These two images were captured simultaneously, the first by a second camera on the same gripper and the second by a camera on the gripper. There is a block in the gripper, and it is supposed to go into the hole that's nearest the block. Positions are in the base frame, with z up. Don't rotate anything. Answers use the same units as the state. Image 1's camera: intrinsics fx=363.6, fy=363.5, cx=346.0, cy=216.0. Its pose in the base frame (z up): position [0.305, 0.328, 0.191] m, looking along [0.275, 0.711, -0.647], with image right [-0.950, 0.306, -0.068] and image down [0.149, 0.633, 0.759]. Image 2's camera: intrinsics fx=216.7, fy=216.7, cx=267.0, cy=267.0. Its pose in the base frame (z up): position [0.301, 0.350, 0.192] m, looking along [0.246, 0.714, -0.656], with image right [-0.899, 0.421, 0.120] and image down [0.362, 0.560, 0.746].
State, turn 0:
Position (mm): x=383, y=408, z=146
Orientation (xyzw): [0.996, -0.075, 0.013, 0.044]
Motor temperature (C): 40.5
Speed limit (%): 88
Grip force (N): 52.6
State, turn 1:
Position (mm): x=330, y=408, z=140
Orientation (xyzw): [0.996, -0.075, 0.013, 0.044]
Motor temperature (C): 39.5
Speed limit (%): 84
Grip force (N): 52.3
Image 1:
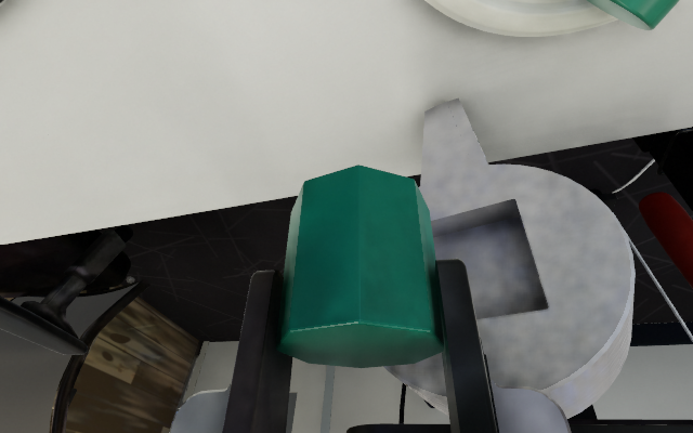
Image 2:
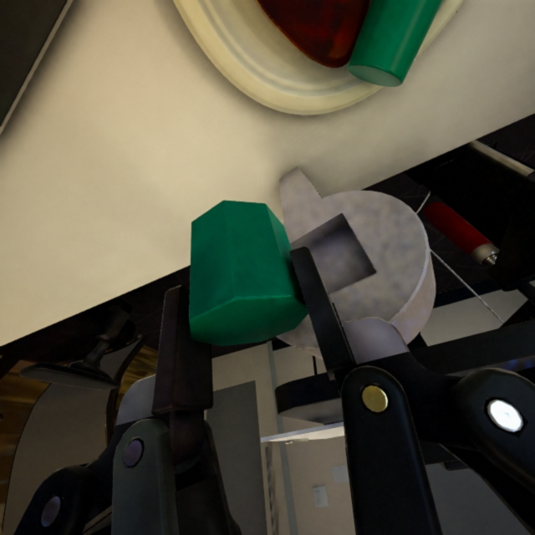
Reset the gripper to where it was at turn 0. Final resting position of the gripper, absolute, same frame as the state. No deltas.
x=383, y=408, z=146
